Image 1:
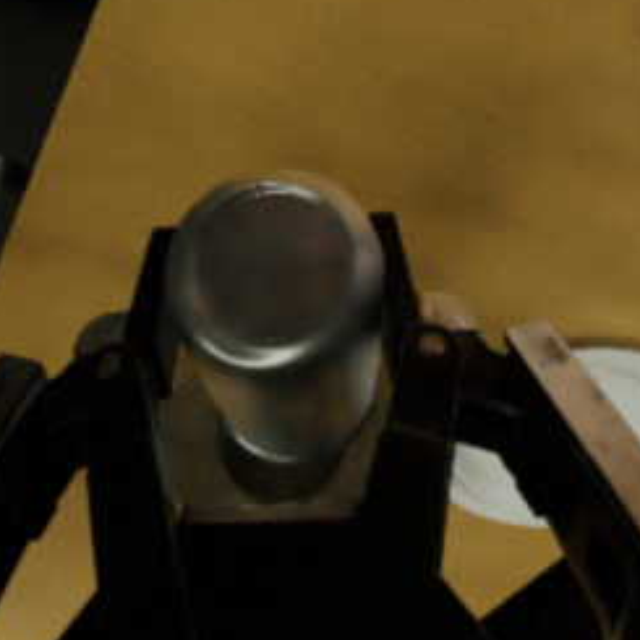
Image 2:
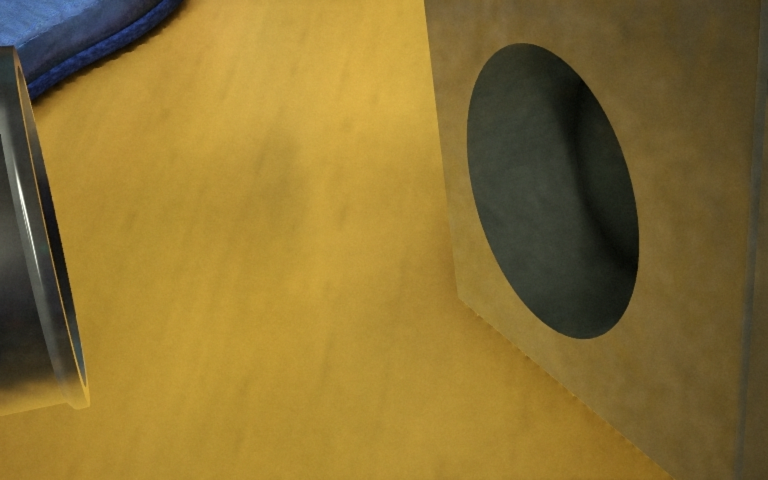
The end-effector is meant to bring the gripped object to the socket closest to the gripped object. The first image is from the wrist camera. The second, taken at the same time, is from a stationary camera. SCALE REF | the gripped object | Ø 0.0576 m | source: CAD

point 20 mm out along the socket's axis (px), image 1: (277, 408)
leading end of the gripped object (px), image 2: (54, 229)
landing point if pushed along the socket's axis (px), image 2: (519, 113)
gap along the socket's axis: 86.7 mm
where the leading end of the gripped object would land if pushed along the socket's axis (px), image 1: (310, 451)
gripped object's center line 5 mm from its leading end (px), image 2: (20, 235)
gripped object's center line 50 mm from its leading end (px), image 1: (282, 309)
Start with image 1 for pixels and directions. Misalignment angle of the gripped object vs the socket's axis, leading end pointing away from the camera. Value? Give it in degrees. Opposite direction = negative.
6
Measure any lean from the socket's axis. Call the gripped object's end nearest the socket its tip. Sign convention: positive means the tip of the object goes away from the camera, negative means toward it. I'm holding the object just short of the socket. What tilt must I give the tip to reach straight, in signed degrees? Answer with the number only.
-6
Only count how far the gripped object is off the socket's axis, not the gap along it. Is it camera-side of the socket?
Yes.
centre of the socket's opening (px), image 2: (538, 195)
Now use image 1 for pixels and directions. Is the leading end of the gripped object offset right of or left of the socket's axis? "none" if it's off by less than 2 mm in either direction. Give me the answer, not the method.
right
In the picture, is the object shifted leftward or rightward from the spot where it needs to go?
It's shifted rightward.
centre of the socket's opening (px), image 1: (281, 425)
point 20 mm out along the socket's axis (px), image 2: (448, 221)
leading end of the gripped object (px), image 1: (294, 366)
